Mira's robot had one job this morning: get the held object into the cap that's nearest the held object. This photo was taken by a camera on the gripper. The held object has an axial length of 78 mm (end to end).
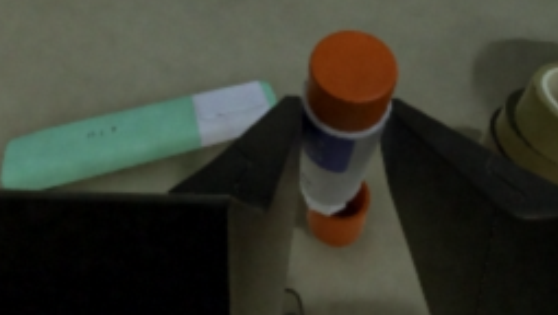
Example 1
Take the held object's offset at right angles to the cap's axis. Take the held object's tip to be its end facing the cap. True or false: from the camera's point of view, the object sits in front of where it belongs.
True
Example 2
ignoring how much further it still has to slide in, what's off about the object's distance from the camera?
it's too close
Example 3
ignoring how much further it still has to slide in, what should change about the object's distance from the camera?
make it farther
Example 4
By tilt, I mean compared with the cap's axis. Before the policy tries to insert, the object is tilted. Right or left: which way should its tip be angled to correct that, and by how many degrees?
Right, 2 degrees
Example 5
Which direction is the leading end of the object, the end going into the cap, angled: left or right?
left
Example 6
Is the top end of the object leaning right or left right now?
Right
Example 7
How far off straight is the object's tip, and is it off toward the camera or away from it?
13°, away from the camera
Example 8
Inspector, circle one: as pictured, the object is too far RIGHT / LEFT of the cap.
Left
